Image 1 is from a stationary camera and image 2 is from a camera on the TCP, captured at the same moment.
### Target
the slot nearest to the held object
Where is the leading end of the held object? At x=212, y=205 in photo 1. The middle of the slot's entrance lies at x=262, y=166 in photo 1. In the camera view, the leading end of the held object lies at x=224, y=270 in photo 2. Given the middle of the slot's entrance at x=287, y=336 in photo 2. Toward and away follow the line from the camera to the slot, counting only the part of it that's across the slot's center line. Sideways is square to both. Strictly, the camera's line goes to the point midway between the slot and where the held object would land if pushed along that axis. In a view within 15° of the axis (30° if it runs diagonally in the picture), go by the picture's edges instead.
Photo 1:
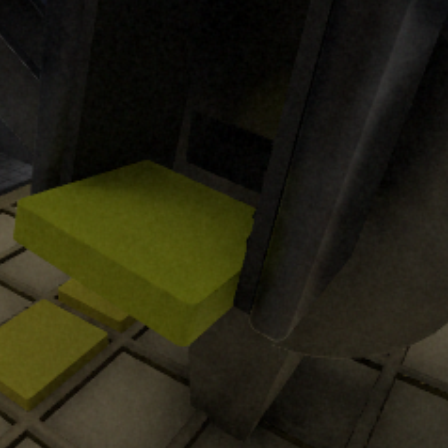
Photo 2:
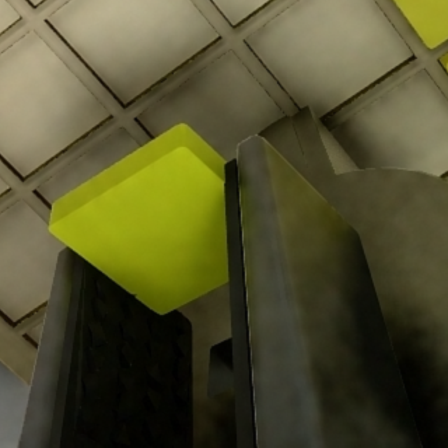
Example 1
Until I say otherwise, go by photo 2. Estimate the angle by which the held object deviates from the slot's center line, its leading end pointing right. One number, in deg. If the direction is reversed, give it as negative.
6
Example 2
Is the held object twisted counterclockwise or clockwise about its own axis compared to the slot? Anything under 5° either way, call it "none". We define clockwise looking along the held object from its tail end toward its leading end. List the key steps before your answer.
Across its leading end, its midline runs from x=160, y=304 to x=293, y=234
Matched to the slot, that would run from x=160, y=305 to x=293, y=233
So it's rolled about 1° clockwise
Answer: none
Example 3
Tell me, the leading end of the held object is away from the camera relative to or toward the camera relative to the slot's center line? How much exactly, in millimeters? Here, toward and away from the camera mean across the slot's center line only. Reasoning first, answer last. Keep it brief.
Photo 2: leading end at x=224, y=270, slot at x=287, y=336
Photo 1: leading end at x=212, y=205, slot at x=262, y=166
Let g be the gap along the axis, d the offset away from photo 2's camera, and s the offset to the right in photo 2
s ≈ -0.2 mm
In photo 2 it looks 12.8 mm out along the axis: 0.79 g + 0.61 d = 12.8
In photo 1 it looks 0.5 mm across the axis (down is positive): 0.93 d - 0.36 s = 0.5
Solving: g = 15.8 mm, d = 0.5 mm
Answer: 0.5 mm away
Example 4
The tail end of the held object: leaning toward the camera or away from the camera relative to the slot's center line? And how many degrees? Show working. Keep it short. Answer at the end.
Leading end at x=224, y=270
20 mm back along its center line: x=136, y=196
If it were straight, that would be at x=141, y=180
The difference has a component of 6.9 px toward the camera
At about 2.94 px/mm, that's 6.9 / 2.94 = 2.3 mm
Its tail end leans asin(2.3 / 20) = 7° that way, so its leading end points away from the camera
Answer: 7° toward
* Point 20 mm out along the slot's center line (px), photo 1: x=192, y=213
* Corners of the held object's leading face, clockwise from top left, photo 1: x=147, y=158, x=296, y=225, x=286, y=258, x=141, y=187
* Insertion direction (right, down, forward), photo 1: [0.57, -0.25, 0.78]
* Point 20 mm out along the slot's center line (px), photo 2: x=210, y=252
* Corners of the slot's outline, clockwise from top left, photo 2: x=210, y=347, x=369, y=272, x=377, y=323, x=206, y=399
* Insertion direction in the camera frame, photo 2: [0.62, 0.72, 0.31]
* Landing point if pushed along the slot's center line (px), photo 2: x=284, y=336
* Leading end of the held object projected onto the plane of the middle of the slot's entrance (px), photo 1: x=264, y=168
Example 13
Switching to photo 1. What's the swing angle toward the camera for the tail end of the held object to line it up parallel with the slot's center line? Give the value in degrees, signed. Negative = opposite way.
-8
